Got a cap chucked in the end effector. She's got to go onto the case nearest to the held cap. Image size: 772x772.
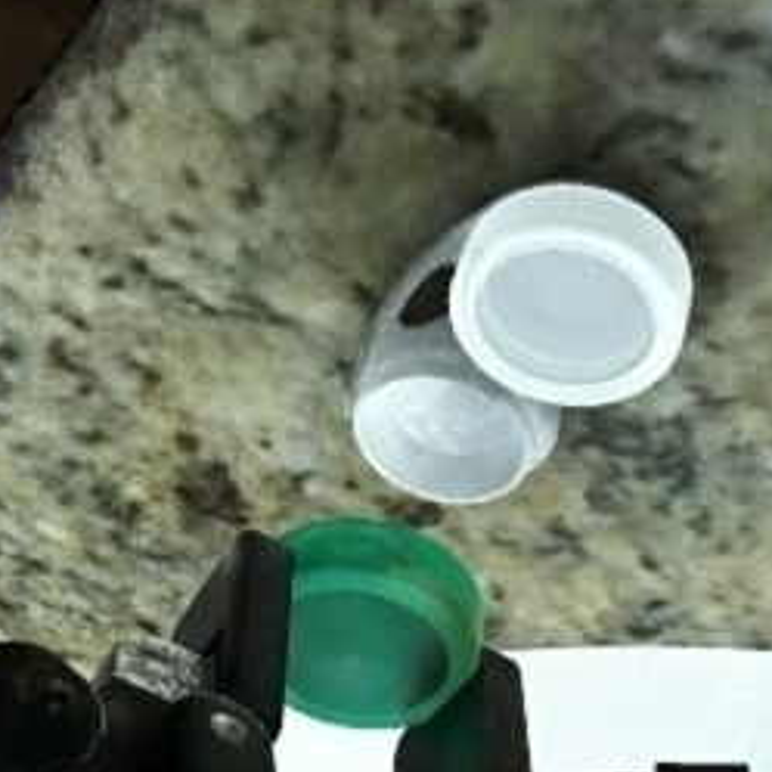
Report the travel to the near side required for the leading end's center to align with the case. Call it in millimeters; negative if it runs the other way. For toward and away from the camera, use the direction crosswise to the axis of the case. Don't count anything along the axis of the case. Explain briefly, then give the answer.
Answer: Leading end at (364,602), case at (440,440)
Gap along the axis ≈ 37.4 mm
Pushed straight on, it lands at (431,408)
Its miss has a component of 26.8 px to the near side
Scale that way ≈ 4.83 px/mm
Offset = 26.8 / 4.83 = 5.5 mm
Final answer: -5.5
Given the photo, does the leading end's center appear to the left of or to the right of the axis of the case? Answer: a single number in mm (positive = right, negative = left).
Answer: -2.7
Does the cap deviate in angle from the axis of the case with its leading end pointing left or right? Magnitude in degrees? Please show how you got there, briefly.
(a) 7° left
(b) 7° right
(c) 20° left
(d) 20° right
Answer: Leading end at (364,602)
10 mm back along its center line: (354,660)
If it were straight, that would be at (344,662)
The difference has a component of 9.2 px right
At about 8.0 px/mm, that's 9.2 / 8.0 = 1.2 mm
Its back end leans asin(1.2 / 10) = 7° that way, so its leading end points left
Final answer: a
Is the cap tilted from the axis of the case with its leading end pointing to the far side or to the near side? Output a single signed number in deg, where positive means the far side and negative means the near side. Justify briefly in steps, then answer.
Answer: If it were straight, the cap would be seen about 52° from end-on
It's seen about 47° from end-on
Its back end leans 52 - 47 = 5° to the near side, so its leading end points to the far side
Final answer: +5
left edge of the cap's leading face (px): (249,573)
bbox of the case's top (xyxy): [353, 371, 530, 504]
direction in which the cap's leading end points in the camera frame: [0.17, -0.67, 0.72]
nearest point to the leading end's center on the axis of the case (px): (376,633)
